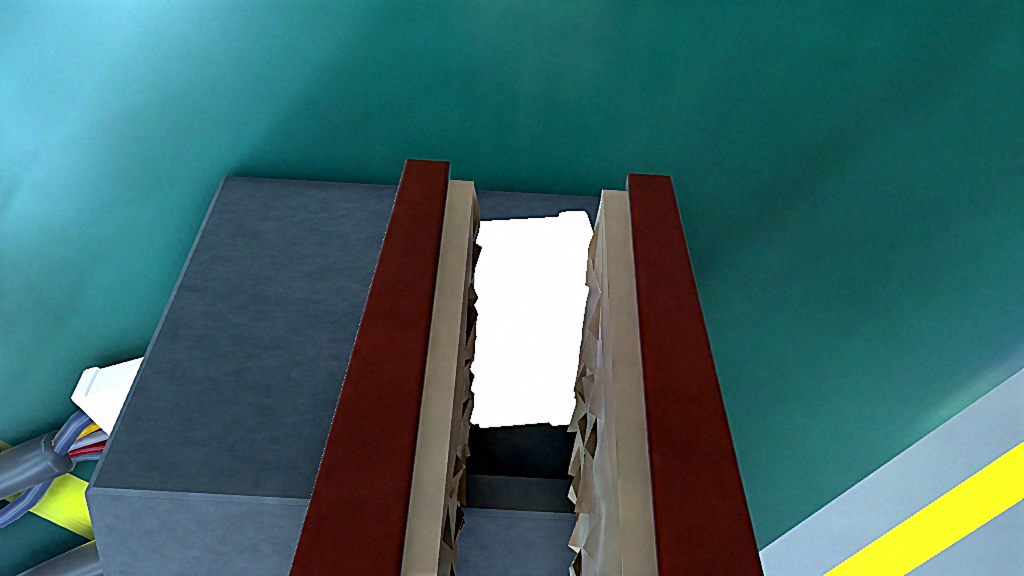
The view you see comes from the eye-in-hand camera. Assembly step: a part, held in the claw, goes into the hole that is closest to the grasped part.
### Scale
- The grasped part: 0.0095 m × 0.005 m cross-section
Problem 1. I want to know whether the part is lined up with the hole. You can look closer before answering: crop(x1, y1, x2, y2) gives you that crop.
crop(260, 166, 670, 576)
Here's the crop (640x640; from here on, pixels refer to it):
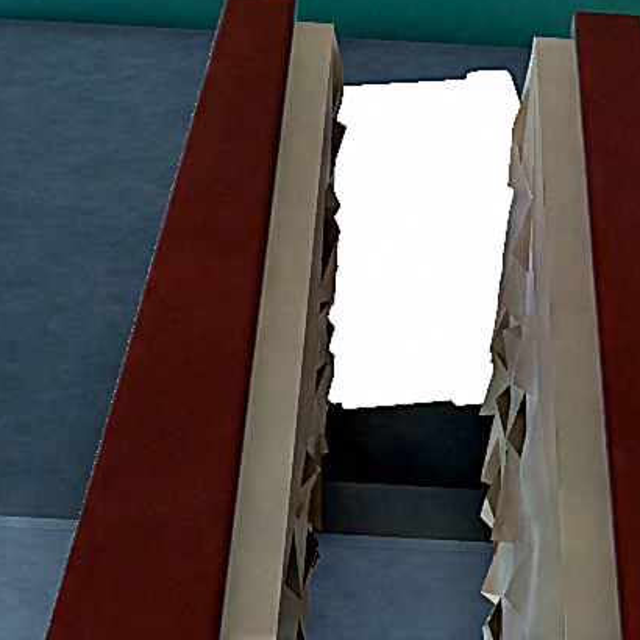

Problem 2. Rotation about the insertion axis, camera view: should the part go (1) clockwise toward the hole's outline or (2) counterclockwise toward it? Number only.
1

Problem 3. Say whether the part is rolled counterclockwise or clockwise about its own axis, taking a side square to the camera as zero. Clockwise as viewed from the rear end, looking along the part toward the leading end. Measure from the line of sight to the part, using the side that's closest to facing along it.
counterclockwise

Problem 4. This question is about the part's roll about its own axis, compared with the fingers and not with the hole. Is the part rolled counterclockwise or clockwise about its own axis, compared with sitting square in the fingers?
counterclockwise

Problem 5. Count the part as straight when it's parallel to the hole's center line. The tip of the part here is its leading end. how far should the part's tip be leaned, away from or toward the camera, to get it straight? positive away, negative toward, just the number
-4°

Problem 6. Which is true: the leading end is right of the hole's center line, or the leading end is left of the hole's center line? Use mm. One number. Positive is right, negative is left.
0.4

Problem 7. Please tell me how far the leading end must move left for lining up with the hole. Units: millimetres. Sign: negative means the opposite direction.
0.4

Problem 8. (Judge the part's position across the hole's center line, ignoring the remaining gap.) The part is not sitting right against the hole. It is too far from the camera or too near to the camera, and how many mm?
Too far from the camera, by 4.4 mm.

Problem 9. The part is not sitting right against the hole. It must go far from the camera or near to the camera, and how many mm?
Near to the camera, by 4.4 mm.

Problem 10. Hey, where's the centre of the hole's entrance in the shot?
(392, 435)

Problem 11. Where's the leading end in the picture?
(404, 380)

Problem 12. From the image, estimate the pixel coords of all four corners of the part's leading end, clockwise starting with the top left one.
(317, 355), (475, 342), (493, 405), (328, 419)

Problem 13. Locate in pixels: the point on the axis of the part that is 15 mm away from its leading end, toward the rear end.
(421, 183)

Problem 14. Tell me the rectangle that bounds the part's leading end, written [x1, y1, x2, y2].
[317, 342, 493, 419]

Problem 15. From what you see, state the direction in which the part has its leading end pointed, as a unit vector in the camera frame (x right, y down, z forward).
[-0.06, 0.76, 0.65]

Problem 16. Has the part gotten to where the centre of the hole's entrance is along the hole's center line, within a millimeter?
yes

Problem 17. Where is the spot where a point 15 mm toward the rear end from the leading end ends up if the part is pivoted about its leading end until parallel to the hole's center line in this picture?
(418, 169)

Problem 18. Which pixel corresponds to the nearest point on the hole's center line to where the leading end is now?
(392, 431)

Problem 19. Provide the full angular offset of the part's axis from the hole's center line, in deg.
5°
